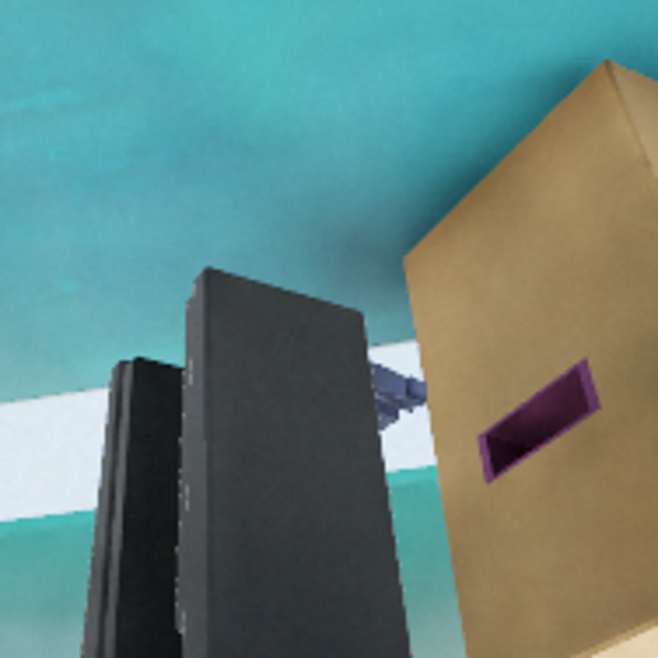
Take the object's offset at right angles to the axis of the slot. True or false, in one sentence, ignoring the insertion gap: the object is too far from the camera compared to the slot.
False, it is not too far from the camera.
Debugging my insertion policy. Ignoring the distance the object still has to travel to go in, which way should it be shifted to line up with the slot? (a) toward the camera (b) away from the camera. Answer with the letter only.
b
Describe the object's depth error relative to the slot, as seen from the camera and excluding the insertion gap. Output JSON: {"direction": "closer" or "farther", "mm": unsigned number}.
{"direction": "closer", "mm": 2.1}
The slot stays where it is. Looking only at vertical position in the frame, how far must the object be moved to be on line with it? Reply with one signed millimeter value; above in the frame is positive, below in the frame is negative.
+5.3 mm
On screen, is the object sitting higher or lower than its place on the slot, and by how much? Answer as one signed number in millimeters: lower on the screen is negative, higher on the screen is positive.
-5.3 mm
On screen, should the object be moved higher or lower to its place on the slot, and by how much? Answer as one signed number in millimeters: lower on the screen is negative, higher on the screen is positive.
+5.3 mm
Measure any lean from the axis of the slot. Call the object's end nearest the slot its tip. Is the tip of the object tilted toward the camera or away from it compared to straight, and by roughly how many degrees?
Toward the camera, 3.3°
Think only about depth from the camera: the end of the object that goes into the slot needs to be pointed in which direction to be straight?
Away from the camera
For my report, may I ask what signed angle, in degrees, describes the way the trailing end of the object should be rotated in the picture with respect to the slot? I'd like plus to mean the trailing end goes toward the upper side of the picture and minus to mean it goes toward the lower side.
-6.3°
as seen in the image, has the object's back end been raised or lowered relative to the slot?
it's been raised.
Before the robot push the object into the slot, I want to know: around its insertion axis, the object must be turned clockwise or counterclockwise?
Counterclockwise
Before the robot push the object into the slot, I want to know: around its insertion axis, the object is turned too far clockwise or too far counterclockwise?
Too far clockwise
